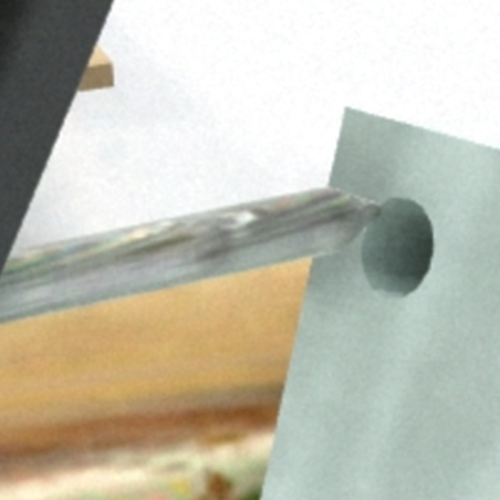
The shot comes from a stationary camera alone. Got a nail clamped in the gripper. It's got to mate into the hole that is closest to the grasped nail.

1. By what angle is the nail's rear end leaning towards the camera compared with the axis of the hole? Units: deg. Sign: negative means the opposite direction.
12

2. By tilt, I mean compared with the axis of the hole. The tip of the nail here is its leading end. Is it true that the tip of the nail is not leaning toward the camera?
Yes

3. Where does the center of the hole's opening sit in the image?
(397, 247)

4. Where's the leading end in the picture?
(376, 209)

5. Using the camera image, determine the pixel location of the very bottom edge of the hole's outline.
(390, 299)

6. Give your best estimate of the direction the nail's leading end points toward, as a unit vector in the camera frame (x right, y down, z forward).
[0.58, -0.11, 0.81]

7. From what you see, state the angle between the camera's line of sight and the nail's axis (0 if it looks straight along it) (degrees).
36

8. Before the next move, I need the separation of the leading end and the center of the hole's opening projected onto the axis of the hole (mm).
2

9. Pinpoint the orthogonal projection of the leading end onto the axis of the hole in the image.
(368, 243)

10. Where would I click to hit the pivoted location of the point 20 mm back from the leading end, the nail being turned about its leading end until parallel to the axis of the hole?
(130, 174)
